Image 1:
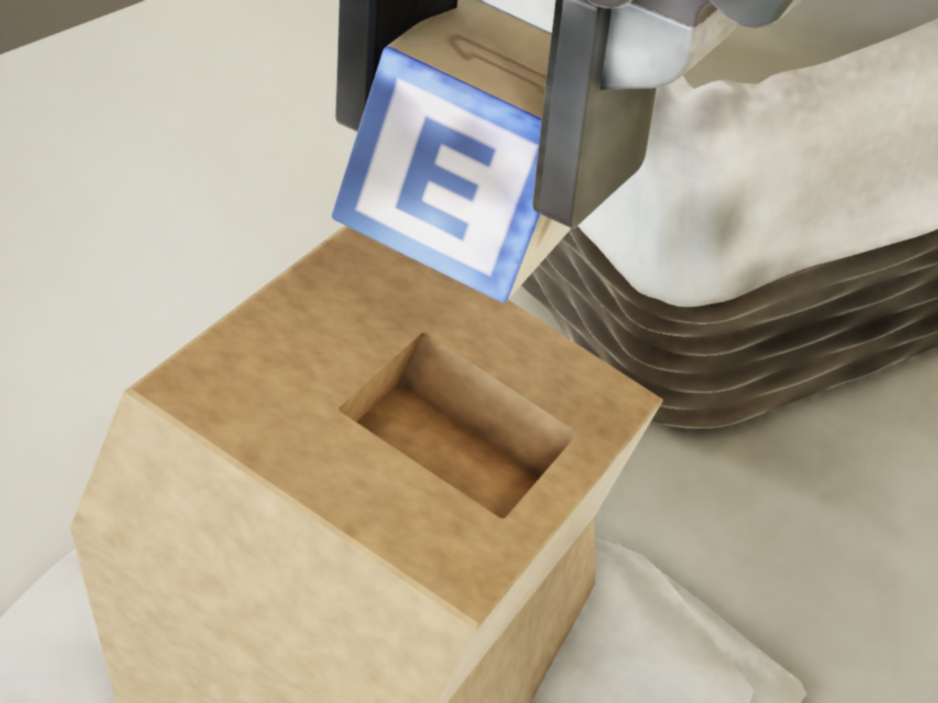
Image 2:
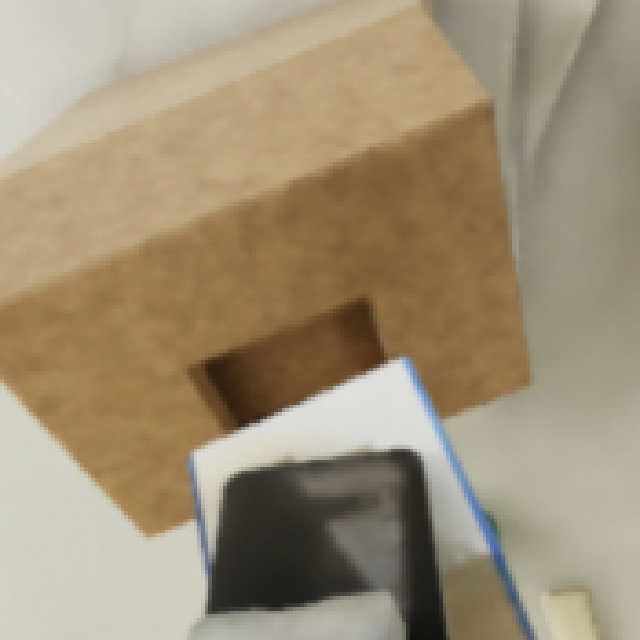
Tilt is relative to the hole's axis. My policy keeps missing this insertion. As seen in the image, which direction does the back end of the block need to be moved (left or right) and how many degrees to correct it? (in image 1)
Right, 5.7 degrees
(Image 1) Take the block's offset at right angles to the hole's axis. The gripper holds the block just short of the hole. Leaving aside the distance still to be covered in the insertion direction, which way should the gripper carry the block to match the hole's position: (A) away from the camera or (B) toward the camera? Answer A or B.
B
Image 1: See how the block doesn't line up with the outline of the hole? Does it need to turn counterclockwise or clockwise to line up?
clockwise
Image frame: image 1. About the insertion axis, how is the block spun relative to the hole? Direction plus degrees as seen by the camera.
CCW 3.0°
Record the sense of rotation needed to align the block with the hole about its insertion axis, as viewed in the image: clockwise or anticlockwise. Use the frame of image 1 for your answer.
clockwise
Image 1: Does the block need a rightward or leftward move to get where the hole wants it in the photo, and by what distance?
Rightward, 15 mm
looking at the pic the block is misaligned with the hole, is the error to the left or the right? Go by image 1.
to the left
